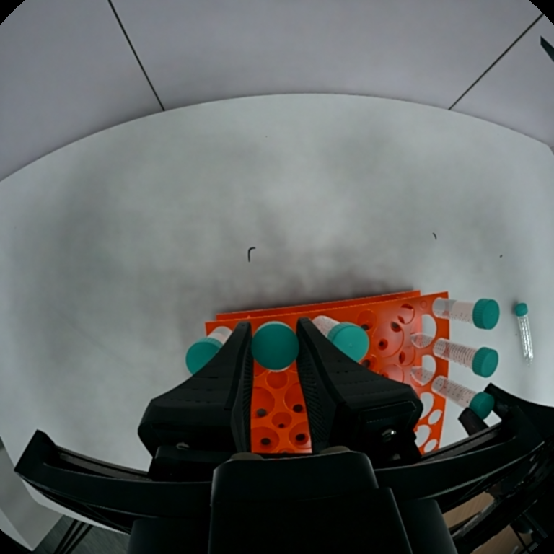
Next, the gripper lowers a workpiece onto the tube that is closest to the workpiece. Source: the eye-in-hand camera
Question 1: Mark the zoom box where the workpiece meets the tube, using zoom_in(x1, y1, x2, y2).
zoom_in(230, 260, 350, 380)
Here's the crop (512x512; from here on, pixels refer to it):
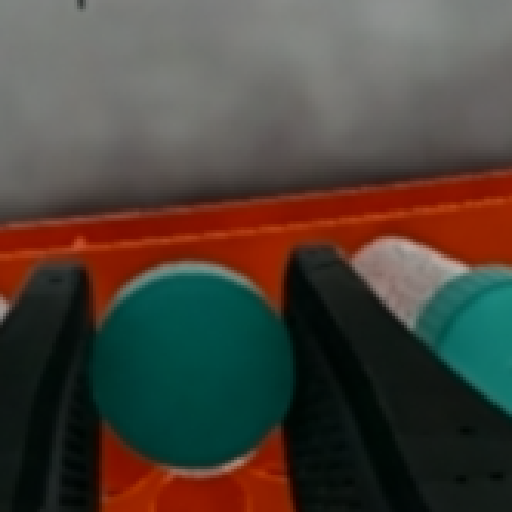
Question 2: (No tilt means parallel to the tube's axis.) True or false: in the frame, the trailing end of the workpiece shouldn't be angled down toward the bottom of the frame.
False
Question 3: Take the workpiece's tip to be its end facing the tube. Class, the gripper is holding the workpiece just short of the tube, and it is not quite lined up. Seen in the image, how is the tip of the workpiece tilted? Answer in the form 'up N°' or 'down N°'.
down 3.8°
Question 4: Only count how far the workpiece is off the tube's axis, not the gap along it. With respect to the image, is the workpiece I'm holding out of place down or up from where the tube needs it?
up
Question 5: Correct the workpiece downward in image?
Yes
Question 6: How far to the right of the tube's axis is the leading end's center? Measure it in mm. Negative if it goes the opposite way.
-1.3
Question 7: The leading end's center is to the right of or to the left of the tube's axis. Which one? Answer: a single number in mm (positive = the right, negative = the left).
-1.3
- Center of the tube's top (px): (199, 409)
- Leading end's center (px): (190, 357)
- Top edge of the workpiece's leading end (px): (190, 261)
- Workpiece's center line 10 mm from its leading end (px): (193, 373)
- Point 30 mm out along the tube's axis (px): (219, 498)
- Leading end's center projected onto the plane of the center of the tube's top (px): (188, 348)
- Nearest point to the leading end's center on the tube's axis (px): (202, 420)
